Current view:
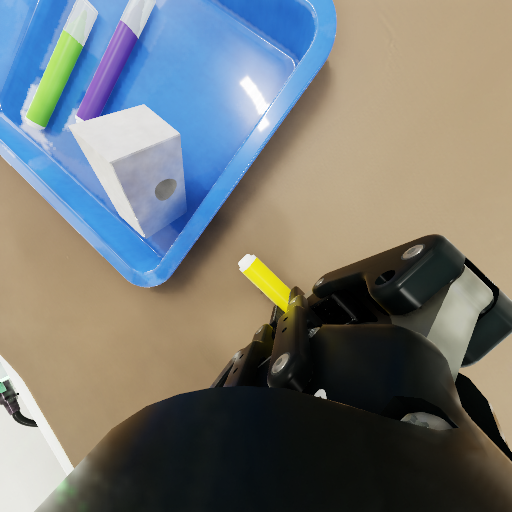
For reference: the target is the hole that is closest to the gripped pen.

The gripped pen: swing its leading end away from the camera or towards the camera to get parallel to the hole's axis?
Away

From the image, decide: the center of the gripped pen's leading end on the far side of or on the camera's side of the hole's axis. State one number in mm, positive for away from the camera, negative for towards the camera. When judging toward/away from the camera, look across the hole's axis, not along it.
+2

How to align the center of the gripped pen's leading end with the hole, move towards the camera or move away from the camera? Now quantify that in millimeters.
2 mm towards

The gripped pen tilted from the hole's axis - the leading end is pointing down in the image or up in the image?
Up
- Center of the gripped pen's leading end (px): (242, 258)
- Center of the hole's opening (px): (166, 189)
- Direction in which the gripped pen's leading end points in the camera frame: [-0.72, -0.69, -0.11]
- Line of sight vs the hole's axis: 54 degrees
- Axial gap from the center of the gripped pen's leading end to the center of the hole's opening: 79 mm
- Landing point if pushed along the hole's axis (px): (165, 191)
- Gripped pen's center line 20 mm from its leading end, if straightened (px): (263, 276)
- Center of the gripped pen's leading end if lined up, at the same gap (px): (243, 256)
